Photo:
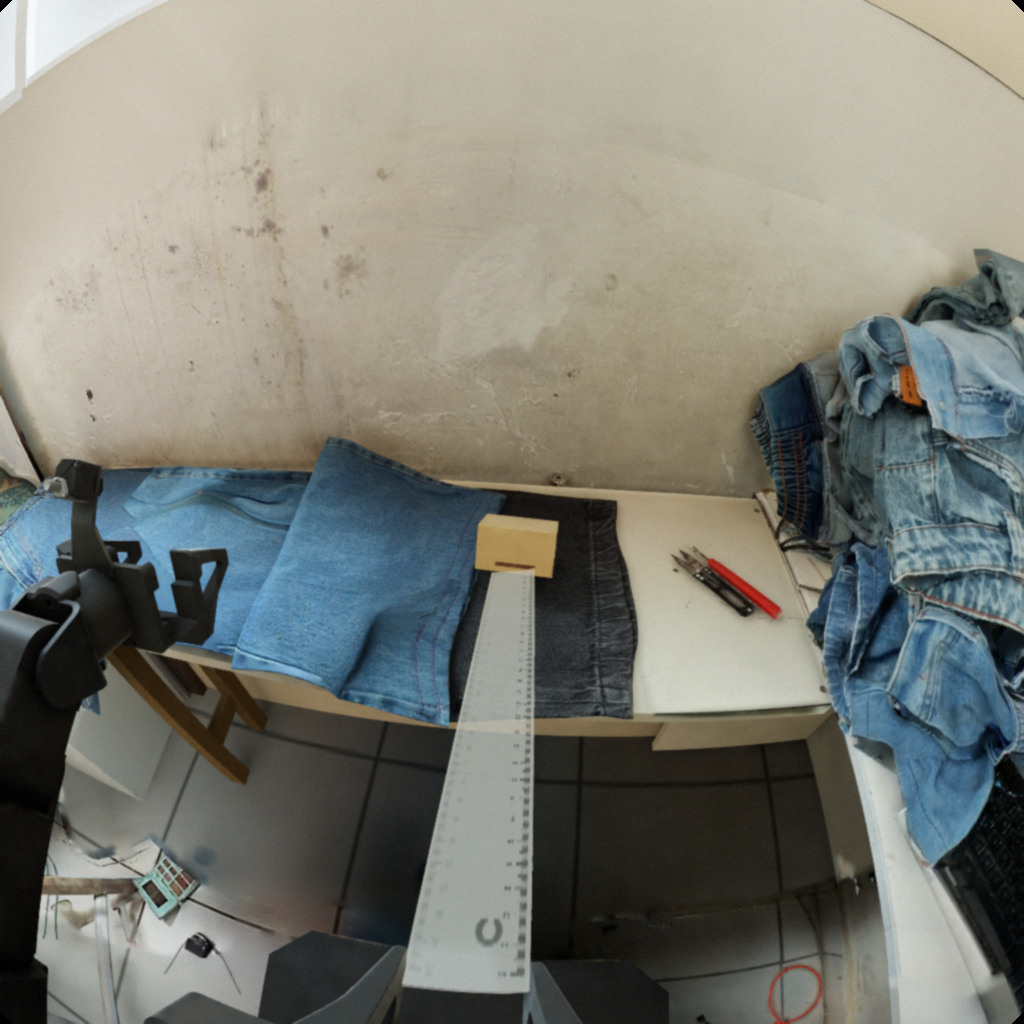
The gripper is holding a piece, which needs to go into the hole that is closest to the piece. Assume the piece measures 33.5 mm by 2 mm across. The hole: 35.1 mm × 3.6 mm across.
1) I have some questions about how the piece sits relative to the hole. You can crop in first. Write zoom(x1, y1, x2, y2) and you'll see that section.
zoom(450, 500, 580, 630)
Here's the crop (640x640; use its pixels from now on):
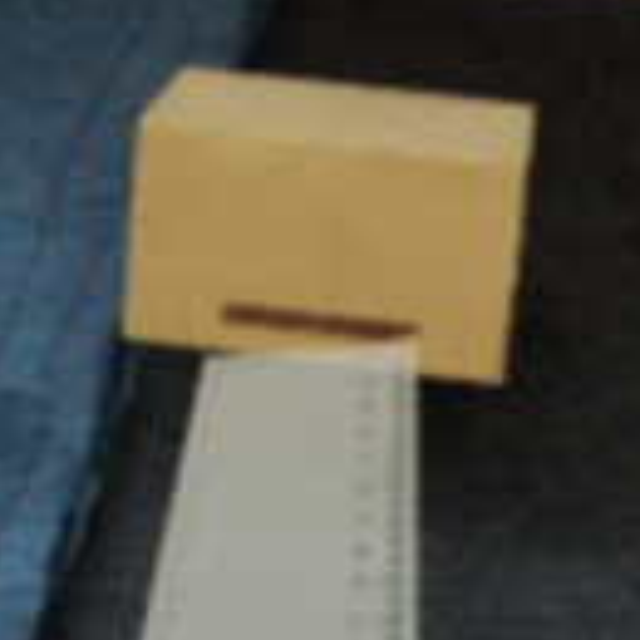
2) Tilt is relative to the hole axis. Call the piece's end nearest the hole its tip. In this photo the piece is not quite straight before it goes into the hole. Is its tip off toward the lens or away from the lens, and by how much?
Toward the lens, 2°
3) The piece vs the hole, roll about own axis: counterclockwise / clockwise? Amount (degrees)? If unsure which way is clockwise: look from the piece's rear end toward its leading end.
counterclockwise, 10°
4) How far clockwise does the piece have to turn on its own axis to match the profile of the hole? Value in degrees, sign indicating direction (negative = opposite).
10
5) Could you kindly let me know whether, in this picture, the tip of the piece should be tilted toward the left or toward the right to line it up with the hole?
The tip should be tilted toward the right.
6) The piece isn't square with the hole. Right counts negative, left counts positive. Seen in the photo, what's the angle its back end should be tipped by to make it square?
5°
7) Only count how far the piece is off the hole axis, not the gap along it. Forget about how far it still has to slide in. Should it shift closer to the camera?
No
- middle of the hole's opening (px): [319, 323]
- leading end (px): [310, 356]
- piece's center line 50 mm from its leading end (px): [296, 483]
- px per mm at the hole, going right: 5.8
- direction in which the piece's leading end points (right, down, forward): [0.04, -0.24, 0.97]
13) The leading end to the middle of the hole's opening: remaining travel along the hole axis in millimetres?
Hard to tell from this far: roughly 10 to 53 mm. A closer look would settle it.
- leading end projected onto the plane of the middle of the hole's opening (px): [333, 293]
